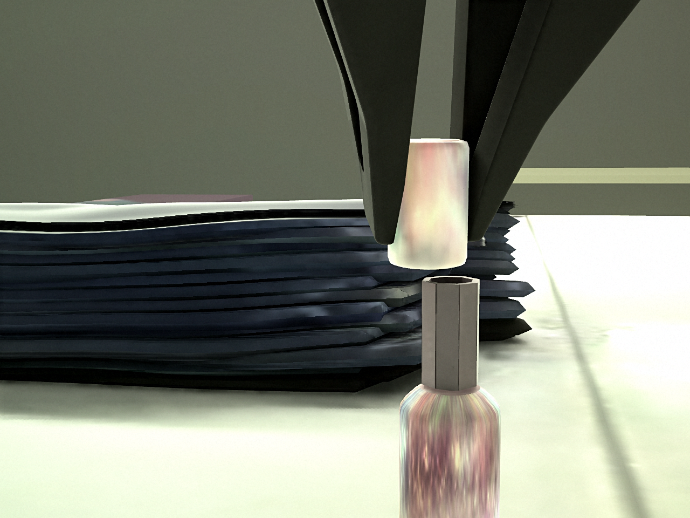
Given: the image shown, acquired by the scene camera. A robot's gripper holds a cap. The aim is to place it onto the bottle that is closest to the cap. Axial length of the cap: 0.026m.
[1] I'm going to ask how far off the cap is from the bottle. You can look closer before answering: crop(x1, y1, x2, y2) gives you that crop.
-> crop(320, 120, 560, 360)
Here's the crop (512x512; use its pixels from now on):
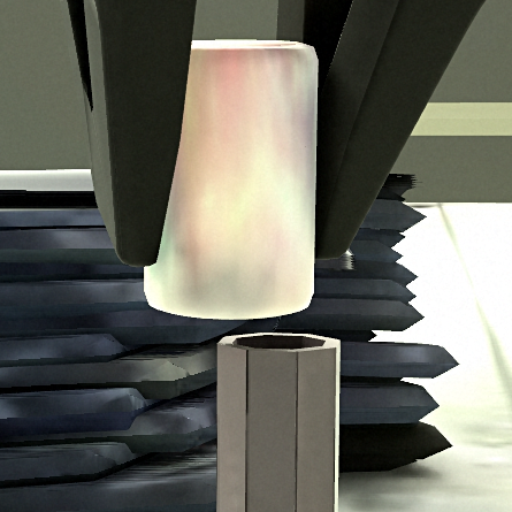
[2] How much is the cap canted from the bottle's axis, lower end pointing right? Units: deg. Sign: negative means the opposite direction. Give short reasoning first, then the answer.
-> Lower end at [228, 305]
20 mm back along its center line: [230, 104]
If it were straight, that would be at [229, 104]
The difference has a component of 1.2 px right
At about 10.24 px/mm, that's 1.2 / 10.24 = 0.1 mm
Its top leans asin(0.1 / 20) = 0° that way
Answer: 0
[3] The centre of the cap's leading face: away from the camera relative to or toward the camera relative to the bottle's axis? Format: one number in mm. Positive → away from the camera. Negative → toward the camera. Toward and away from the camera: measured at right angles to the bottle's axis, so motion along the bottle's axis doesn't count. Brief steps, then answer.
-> Lower end at [228, 305], bottle at [279, 341]
Gap along the axis ≈ 4.1 mm
Pushed straight on, it lands at [228, 345]
Its miss has a component of 4.3 px toward the camera
Scale that way ≈ 1.53 px/mm
Offset = 4.3 / 1.53 = 2.8 mm
Answer: -2.8
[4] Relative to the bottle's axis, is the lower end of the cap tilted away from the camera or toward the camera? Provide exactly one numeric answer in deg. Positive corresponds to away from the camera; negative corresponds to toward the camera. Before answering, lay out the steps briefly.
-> If it were straight, the cap would be seen about 82° from end-on
It's seen about 79° from end-on
Its top leans 82 - 79 = 3° toward the camera, so its lower end points away from the camera
Answer: 3
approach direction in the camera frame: [0.01, 0.99, 0.13]
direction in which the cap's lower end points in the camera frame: [0.01, 0.98, 0.19]
